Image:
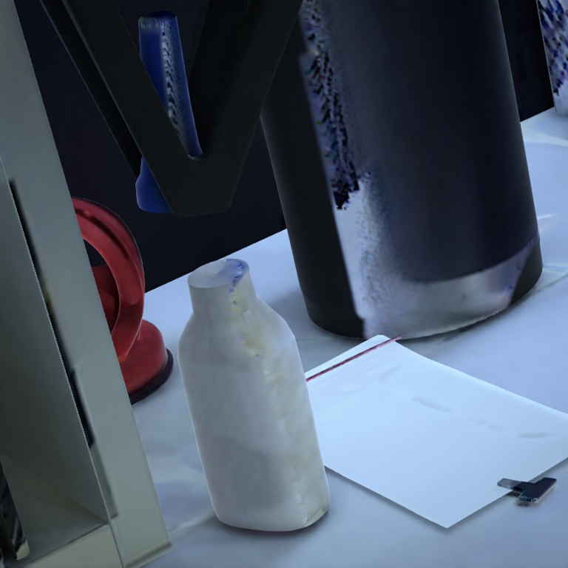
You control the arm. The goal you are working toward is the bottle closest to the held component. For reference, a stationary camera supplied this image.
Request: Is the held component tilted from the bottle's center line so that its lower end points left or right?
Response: left

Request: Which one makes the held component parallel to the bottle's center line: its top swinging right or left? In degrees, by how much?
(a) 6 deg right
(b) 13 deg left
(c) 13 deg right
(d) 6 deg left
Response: d

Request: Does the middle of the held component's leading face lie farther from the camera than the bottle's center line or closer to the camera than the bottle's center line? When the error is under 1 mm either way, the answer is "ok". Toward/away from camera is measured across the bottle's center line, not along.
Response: farther

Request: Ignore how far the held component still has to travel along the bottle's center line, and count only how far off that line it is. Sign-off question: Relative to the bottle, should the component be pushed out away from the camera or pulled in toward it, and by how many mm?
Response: In toward the camera, 3.3 mm

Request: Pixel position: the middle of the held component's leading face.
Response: (178,199)

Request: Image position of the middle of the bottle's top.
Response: (218,272)

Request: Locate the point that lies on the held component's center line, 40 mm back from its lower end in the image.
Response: (155,51)

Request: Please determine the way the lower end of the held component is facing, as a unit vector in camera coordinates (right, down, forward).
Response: [0.13, 0.93, 0.35]

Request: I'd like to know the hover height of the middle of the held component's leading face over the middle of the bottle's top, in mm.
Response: 21.5 mm

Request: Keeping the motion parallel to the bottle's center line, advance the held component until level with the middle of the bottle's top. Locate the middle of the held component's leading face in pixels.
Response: (198,273)

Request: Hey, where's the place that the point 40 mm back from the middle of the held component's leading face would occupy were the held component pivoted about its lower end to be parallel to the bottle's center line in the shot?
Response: (140,55)
